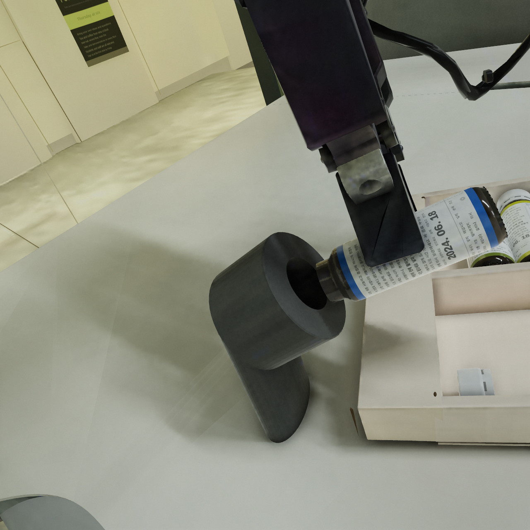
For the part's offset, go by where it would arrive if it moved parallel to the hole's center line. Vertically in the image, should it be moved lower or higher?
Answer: Higher
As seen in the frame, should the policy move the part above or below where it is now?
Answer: Above
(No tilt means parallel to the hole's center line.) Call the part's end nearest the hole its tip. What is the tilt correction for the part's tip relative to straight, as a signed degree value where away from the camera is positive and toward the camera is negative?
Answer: +15°
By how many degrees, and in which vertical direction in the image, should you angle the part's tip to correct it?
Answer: 8° down
